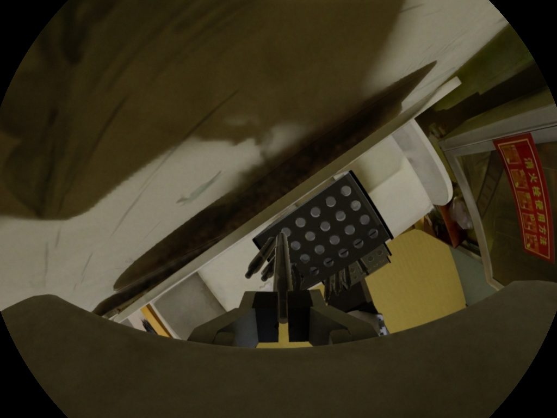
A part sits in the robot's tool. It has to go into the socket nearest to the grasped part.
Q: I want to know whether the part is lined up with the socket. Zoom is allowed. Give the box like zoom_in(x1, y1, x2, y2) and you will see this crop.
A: zoom_in(250, 180, 350, 280)
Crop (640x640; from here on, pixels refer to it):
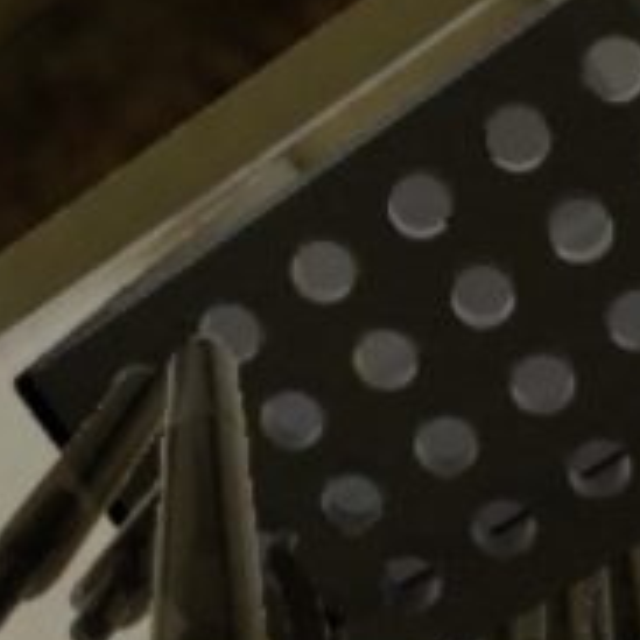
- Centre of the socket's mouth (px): x=229, y=334
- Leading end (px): x=202, y=342
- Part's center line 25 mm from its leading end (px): x=203, y=385
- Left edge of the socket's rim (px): x=199, y=333
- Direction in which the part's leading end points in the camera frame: [0.01, -0.14, 0.99]
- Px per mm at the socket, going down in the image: 5.5
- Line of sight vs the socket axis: 17°
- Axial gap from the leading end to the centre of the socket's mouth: 15.7 mm
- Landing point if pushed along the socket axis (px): x=220, y=321

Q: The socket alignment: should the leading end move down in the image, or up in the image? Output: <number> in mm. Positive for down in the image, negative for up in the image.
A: 2.4

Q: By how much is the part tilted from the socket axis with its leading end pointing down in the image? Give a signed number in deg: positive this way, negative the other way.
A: -1

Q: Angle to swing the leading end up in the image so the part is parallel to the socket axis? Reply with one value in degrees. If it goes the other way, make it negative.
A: -1

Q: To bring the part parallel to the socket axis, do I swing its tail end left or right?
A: Left

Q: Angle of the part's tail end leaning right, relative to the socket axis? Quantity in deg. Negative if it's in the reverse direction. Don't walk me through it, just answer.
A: 12
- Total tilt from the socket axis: 12°
